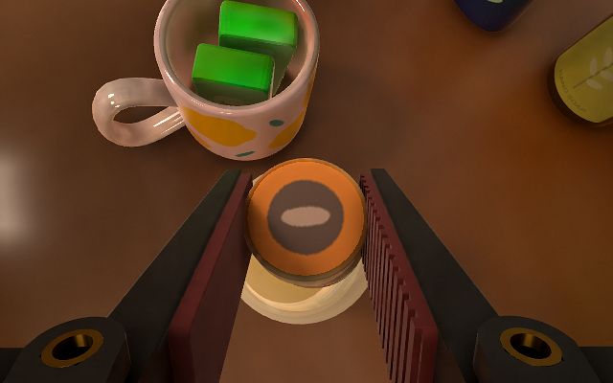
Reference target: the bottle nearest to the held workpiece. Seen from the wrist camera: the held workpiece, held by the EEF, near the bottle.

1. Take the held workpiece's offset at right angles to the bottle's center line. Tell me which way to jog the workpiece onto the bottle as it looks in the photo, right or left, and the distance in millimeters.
Right, 4.2 millimeters
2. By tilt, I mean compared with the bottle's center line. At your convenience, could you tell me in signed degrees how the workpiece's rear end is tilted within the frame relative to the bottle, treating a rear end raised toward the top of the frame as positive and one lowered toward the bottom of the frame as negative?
+5.0°
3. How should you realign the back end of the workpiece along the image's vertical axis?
Tilt it down
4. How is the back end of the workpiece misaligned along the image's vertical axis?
Tilted up
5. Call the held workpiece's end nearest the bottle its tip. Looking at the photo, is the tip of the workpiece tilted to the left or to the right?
To the right.
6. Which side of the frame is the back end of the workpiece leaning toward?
Left
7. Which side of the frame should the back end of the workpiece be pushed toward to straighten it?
Right
